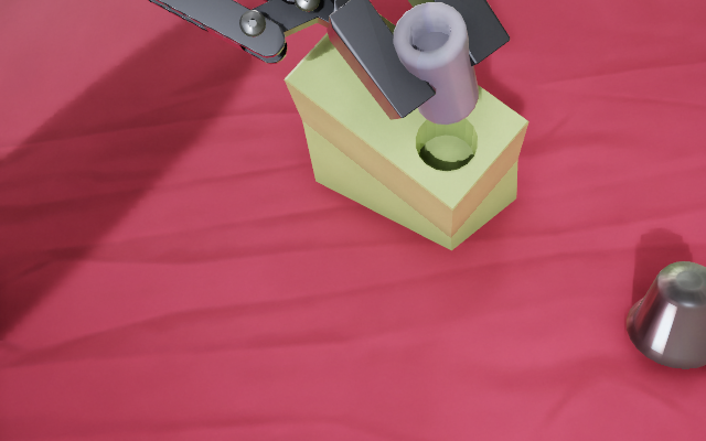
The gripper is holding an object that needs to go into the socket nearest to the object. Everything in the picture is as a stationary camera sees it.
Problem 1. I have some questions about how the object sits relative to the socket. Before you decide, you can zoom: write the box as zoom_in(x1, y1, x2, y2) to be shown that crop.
zoom_in(340, 10, 550, 220)
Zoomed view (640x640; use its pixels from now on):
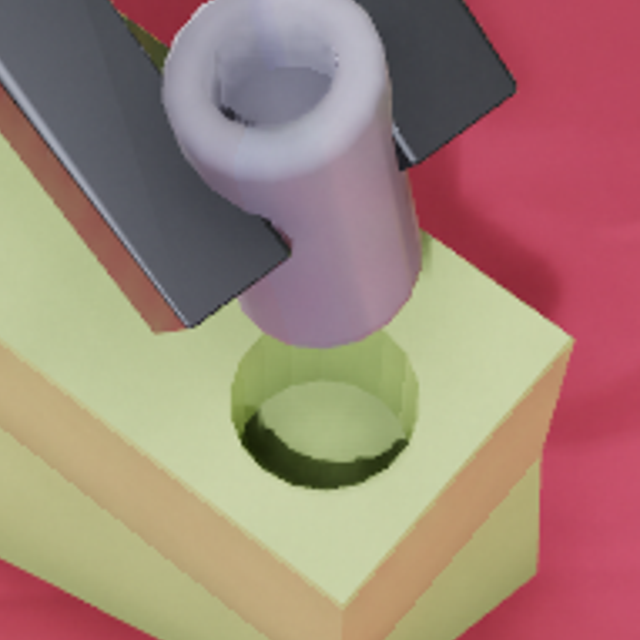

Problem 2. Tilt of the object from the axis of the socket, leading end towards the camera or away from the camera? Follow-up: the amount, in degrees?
towards, 2°

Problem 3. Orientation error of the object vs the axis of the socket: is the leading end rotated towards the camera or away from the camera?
towards

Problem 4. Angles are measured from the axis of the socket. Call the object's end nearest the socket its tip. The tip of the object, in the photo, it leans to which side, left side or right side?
right

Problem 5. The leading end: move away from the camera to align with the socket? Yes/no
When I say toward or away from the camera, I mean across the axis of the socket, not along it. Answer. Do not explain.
no

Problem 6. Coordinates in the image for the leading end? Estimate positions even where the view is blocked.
[326, 265]

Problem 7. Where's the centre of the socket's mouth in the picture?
[324, 400]

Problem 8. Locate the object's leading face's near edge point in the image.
[324, 354]

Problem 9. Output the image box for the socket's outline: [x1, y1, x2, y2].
[230, 313, 419, 489]

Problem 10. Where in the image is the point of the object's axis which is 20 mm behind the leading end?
[282, 111]

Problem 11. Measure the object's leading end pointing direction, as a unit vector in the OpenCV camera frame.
[0.24, 0.29, 0.93]

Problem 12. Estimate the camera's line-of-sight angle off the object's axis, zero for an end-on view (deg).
27°

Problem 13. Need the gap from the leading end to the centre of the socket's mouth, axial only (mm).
16.5 mm

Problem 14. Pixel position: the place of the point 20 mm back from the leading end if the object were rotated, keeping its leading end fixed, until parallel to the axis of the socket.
[330, 119]

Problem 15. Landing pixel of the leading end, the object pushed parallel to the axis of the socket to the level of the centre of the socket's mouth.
[324, 360]
